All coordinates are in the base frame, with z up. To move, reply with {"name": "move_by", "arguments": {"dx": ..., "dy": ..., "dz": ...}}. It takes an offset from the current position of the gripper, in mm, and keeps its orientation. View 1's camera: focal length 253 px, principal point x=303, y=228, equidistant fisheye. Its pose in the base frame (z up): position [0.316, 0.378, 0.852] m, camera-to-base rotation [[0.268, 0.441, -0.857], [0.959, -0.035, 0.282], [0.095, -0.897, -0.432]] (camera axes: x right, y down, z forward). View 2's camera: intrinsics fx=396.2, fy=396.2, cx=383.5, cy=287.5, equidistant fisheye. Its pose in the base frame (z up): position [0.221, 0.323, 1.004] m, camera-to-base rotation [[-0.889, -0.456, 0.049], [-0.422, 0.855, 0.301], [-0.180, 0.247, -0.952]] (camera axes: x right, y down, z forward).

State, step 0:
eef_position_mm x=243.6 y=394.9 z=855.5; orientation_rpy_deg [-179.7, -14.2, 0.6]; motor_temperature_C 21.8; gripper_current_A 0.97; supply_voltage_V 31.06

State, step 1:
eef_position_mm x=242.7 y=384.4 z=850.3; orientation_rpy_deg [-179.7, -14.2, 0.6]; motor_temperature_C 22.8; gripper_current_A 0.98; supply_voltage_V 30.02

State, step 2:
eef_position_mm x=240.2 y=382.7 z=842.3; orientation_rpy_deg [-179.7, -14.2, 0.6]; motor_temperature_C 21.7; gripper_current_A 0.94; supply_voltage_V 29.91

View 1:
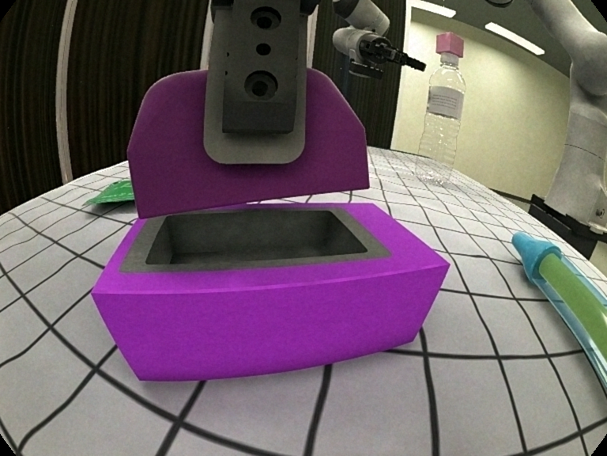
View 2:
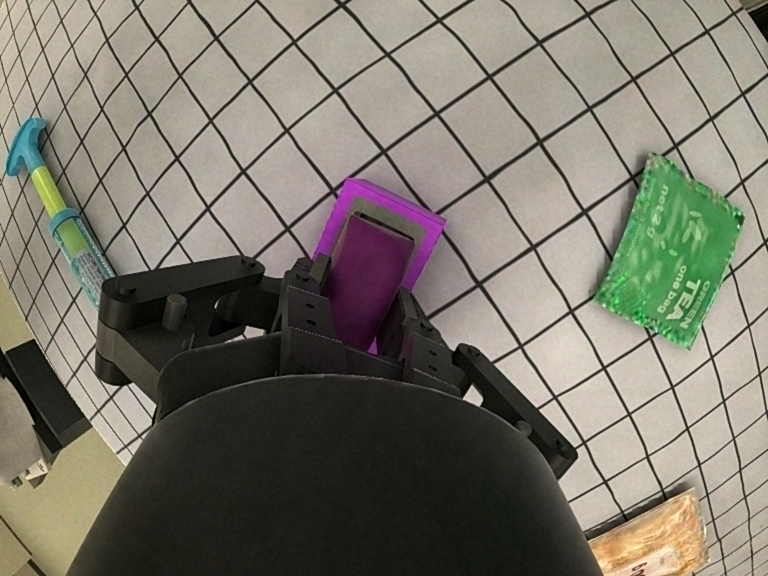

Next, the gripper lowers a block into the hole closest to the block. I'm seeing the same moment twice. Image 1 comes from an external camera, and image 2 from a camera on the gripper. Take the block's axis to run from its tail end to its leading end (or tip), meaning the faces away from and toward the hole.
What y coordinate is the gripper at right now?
382.7
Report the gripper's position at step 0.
x=243.6 y=394.9 z=855.5
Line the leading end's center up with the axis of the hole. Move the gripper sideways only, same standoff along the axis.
{"name": "move_by", "arguments": {"dx": 0.2, "dy": 0.9, "dz": 0.0}}
